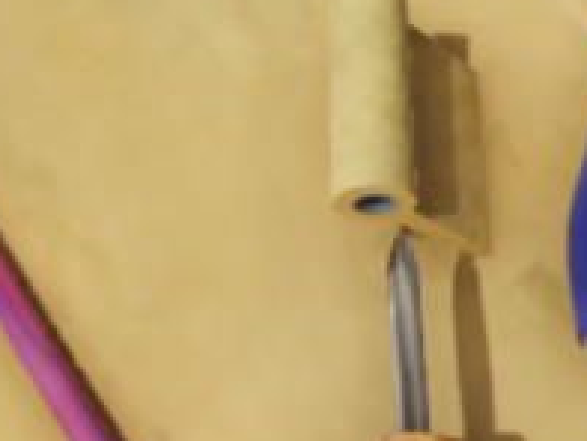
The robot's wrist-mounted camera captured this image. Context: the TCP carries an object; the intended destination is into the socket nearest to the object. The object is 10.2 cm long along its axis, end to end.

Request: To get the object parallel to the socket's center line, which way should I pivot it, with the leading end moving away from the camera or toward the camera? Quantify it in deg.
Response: 0°
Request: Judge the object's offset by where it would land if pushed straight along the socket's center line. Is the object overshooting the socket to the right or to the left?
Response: right
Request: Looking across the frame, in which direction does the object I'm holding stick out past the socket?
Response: To the right.
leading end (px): (401, 232)
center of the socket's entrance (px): (374, 204)
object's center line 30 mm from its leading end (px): (407, 390)
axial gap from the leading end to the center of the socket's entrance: 5.9 mm
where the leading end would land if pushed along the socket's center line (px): (400, 203)
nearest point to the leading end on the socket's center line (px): (375, 233)
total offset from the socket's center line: 4.7 mm
